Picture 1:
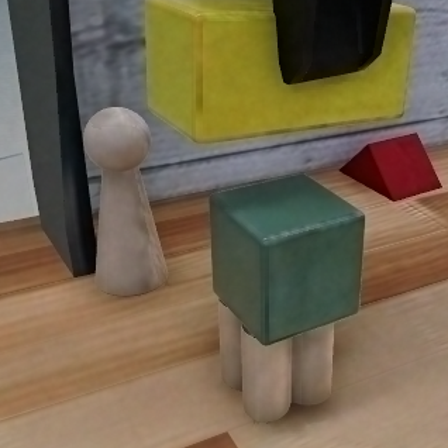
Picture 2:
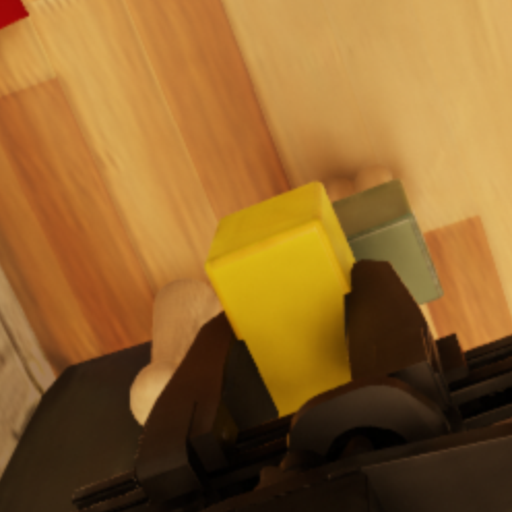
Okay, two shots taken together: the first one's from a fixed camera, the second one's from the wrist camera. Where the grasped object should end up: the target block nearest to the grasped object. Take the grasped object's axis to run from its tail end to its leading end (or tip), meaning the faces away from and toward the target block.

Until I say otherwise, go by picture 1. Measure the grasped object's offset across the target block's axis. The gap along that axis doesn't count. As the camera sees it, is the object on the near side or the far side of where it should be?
the far side
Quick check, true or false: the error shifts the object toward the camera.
False
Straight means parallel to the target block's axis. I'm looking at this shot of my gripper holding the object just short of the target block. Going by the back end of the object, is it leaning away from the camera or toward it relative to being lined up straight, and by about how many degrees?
Away from the camera, 2.2°
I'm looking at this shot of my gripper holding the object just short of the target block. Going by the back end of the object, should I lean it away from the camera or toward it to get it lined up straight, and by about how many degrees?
Toward the camera, 2.2°
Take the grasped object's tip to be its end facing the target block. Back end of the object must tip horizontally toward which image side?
Left
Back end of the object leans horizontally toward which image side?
Right
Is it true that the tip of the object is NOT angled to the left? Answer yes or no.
no
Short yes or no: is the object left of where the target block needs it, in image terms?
Yes
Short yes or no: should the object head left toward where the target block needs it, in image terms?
No
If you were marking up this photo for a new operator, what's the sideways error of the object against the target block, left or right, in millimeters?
Left, 1.4 mm
